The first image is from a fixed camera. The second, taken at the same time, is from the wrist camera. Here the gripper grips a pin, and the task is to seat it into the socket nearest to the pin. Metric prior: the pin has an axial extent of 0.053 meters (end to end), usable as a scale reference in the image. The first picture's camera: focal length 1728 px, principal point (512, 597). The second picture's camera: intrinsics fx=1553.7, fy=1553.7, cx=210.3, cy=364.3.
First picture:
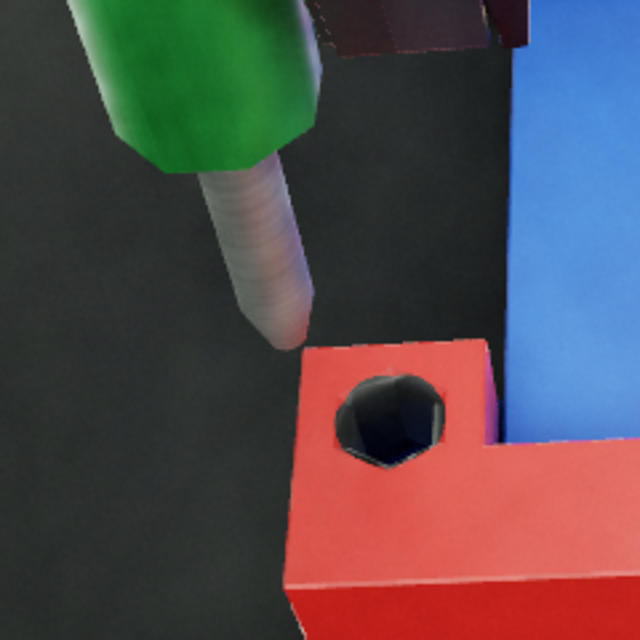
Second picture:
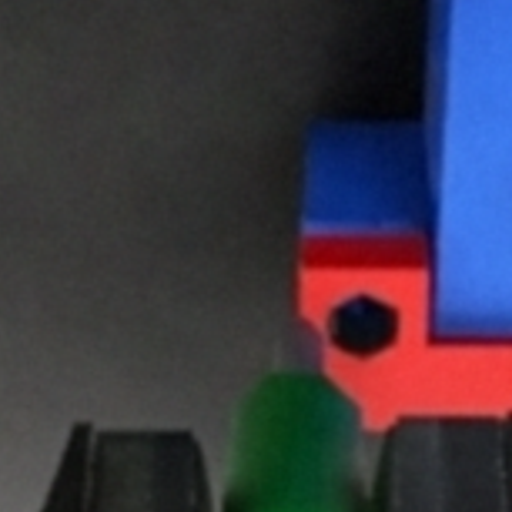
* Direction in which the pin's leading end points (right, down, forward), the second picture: [0.07, -0.48, 0.88]
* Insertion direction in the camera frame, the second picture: [0.07, -0.53, 0.84]
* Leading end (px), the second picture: (301, 325)
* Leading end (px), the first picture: (288, 338)
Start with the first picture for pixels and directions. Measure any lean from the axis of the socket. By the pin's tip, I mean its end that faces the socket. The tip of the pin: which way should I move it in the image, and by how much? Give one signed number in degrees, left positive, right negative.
-2°
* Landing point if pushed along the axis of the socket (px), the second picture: (302, 299)
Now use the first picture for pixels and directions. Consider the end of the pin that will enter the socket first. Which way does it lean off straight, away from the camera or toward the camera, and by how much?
Toward the camera, 3°
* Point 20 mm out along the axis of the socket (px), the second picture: (364, 413)
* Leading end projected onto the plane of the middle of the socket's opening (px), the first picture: (304, 385)
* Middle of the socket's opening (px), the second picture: (363, 325)
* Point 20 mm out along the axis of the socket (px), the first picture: (348, 260)
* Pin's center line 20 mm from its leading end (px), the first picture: (234, 153)
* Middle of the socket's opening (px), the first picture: (390, 417)
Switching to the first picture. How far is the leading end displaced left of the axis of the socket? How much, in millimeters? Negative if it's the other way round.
6.2
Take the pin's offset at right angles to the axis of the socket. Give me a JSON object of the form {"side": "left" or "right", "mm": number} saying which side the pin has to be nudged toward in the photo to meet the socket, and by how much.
{"side": "right", "mm": 6.2}
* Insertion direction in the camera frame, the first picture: [0.10, 0.49, 0.87]
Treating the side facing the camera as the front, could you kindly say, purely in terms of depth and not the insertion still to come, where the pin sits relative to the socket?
Behind it
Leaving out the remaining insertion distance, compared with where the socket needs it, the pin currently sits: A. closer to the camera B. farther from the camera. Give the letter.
B
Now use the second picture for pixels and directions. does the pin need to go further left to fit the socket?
no
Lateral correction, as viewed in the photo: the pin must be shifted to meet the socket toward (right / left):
Right
